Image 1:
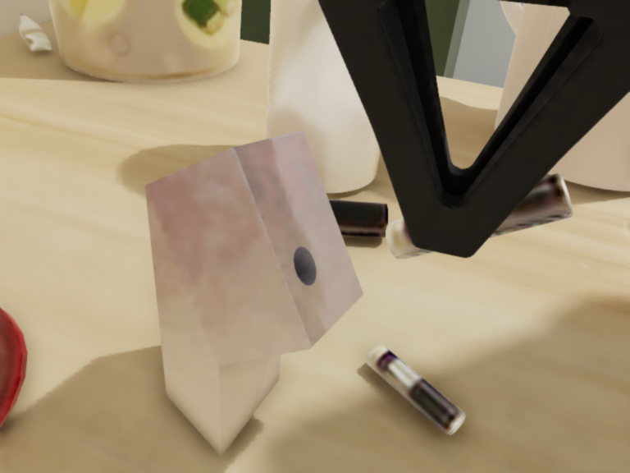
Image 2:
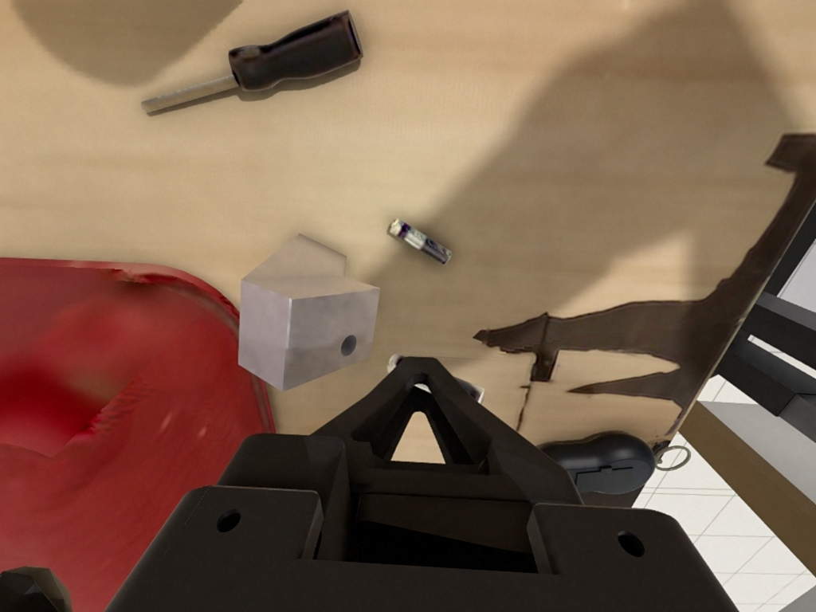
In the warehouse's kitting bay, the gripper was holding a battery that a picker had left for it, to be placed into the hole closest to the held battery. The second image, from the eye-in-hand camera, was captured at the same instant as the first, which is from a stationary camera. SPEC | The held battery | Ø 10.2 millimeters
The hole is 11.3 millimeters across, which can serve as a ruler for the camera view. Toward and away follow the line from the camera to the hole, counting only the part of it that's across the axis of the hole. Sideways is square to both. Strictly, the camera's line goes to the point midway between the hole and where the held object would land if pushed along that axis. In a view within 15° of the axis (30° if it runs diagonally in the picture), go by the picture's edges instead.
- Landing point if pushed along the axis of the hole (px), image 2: (349, 344)
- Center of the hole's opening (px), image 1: (305, 265)
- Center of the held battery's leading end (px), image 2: (391, 362)
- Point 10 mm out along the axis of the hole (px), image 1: (335, 257)
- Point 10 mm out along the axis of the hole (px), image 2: (363, 352)
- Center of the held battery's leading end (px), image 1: (390, 242)
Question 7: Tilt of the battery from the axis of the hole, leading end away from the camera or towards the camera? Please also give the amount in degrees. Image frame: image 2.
0°
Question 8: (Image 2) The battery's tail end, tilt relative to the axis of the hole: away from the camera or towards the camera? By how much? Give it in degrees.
0°
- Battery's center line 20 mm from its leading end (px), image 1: (463, 222)
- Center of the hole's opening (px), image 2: (348, 345)
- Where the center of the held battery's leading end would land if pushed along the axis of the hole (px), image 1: (306, 265)
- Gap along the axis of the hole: 27 mm
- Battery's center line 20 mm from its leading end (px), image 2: (428, 378)
